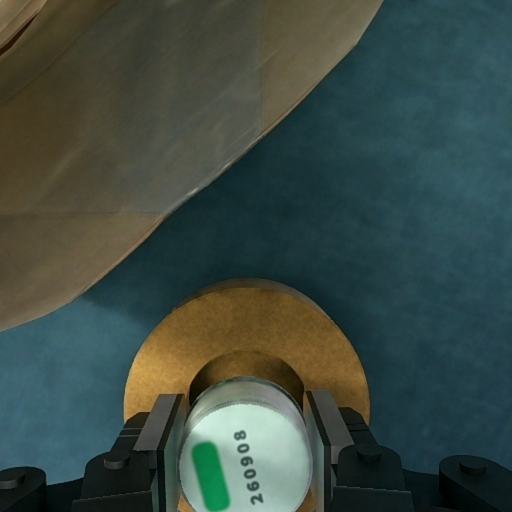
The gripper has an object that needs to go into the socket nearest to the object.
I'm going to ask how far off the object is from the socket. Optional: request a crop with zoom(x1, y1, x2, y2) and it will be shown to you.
zoom(140, 272, 380, 512)
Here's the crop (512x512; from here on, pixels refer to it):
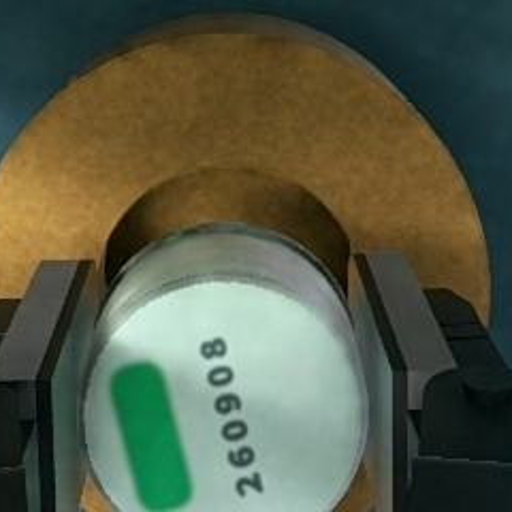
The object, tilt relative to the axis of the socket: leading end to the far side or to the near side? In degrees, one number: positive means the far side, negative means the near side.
0.6
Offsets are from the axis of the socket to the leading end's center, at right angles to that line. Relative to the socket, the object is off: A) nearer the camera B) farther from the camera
B
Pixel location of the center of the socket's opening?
(228, 296)
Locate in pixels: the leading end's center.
(224, 352)
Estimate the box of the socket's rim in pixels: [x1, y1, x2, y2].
[95, 164, 360, 425]
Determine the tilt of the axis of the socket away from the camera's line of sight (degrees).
18.5
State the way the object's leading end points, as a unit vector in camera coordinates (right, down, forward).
[-0.01, -0.04, 1.00]
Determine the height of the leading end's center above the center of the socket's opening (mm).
13
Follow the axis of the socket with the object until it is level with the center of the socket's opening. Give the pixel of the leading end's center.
(225, 316)
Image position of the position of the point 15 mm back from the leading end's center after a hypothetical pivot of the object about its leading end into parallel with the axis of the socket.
(223, 402)
